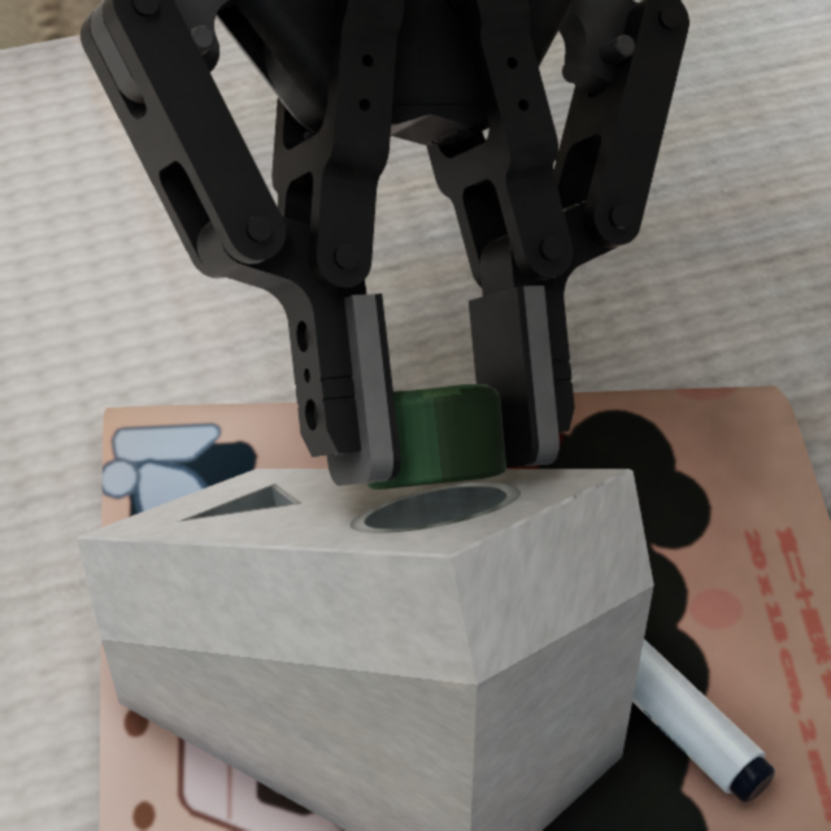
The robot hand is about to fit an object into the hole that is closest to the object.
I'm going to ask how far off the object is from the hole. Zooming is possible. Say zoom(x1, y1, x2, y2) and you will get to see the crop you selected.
zoom(320, 330, 580, 590)
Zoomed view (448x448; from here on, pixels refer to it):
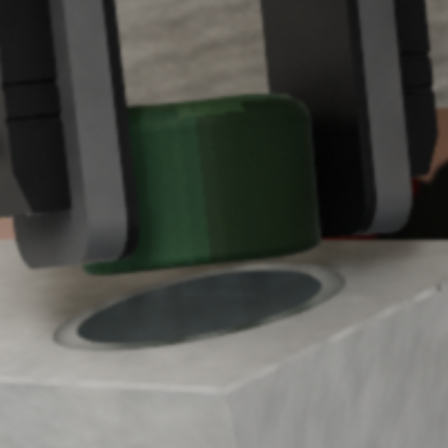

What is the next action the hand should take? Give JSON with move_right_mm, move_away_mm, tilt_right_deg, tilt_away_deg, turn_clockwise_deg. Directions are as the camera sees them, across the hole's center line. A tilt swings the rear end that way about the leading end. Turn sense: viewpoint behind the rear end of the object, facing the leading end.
{"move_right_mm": -1.5, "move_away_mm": 0.5, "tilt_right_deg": -5, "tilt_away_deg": -11, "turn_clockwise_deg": 0}
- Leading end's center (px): (204, 264)
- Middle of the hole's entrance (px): (200, 305)
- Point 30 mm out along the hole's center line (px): (152, 70)
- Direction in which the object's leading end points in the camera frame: [0.10, 0.99, -0.02]
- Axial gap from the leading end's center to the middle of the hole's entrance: 5.1 mm
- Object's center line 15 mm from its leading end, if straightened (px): (180, 146)
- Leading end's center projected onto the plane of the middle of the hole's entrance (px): (212, 303)
